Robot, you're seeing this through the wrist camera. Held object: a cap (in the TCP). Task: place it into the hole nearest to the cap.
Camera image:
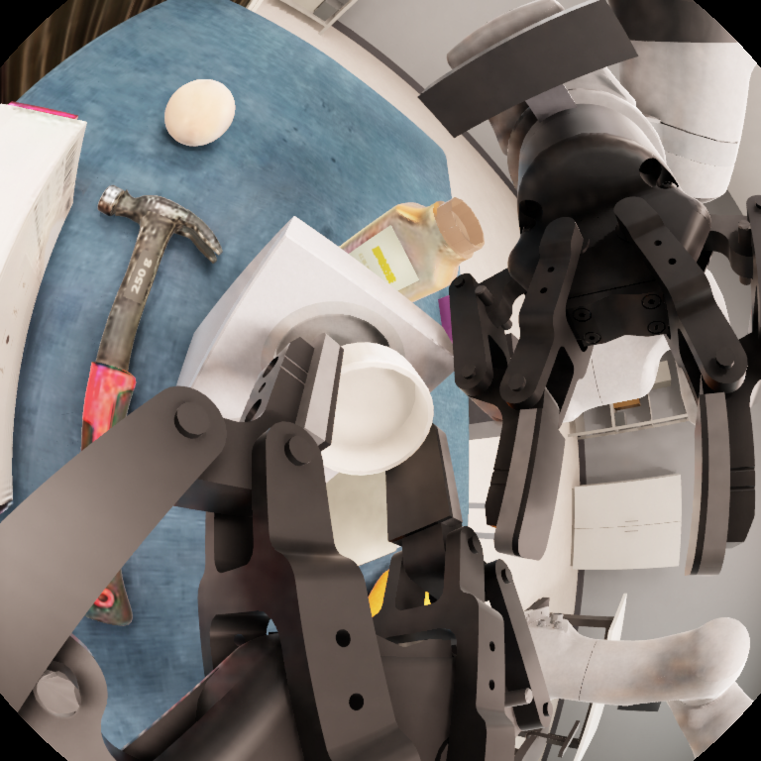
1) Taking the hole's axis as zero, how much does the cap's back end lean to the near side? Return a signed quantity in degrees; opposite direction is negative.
+11

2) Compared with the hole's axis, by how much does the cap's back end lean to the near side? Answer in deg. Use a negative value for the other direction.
+11

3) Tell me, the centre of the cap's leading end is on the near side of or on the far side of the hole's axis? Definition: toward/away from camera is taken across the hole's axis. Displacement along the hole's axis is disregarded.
Far side

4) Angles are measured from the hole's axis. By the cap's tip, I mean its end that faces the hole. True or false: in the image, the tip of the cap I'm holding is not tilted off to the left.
False

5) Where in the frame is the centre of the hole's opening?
(333, 368)

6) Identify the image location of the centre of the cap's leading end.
(360, 398)

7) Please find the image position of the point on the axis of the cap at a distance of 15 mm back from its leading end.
(367, 423)

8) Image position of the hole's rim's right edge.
(393, 362)

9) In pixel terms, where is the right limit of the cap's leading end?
(419, 390)

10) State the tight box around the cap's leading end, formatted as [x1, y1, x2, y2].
[299, 340, 418, 445]

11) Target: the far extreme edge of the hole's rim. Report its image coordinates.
(339, 412)

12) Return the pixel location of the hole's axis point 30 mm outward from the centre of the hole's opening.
(337, 427)

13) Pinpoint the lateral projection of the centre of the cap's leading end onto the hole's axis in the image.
(335, 398)

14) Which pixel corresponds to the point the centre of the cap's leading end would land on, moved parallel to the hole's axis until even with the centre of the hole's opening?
(355, 368)

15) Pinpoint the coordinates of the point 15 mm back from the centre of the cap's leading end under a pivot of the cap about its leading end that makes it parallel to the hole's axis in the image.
(364, 431)
